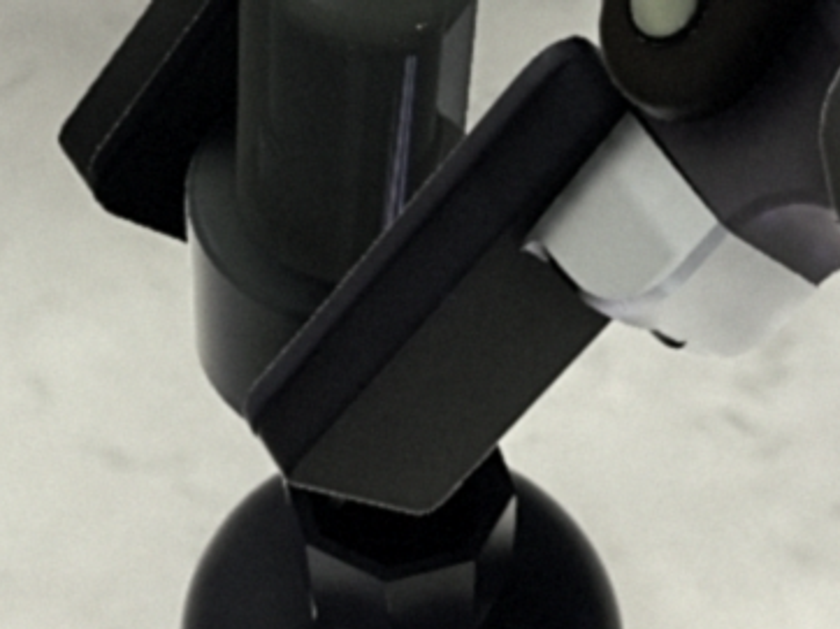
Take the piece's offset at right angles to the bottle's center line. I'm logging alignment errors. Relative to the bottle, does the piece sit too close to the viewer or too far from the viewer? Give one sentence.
It sits too far from the viewer.

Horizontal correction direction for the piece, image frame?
right

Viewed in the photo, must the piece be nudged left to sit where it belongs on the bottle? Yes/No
No

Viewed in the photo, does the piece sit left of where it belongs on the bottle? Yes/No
Yes

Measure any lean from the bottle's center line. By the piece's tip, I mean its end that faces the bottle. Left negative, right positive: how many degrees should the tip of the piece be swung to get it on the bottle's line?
5°

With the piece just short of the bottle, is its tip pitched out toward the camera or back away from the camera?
Out toward the camera

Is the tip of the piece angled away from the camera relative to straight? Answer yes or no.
no
